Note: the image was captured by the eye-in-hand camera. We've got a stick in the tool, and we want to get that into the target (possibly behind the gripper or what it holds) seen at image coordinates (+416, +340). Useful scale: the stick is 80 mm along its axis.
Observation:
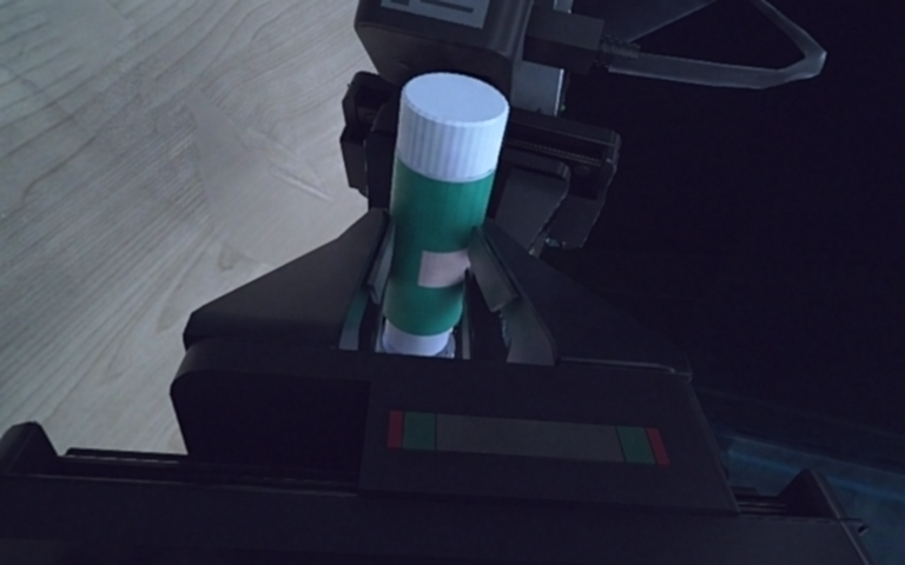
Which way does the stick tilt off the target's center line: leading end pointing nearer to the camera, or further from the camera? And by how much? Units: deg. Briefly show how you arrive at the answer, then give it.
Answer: Leading end at (417, 332)
50 mm back along its center line: (438, 206)
If it were straight, that would be at (439, 205)
The difference has a component of 0.5 px nearer to the camera
At about 2.34 px/mm, that's 0.5 / 2.34 = 0.2 mm
Its back end leans asin(0.2 / 50) = 0° that way
Answer: 0 deg

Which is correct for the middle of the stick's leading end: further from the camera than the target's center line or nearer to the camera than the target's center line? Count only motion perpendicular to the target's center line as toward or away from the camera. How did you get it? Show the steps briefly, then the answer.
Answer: Leading end at (417, 332), target at (416, 340)
Gap along the axis ≈ 1.8 mm
Pushed straight in, it lands at (416, 335)
Its miss has a component of 4.3 px further from the camera
Scale that way ≈ 2.42 px/mm
Offset = 4.3 / 2.42 = 1.8 mm
Answer: Further
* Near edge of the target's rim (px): (411, 367)
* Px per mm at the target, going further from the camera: 2.4
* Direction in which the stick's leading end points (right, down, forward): [-0.15, 0.71, 0.69]
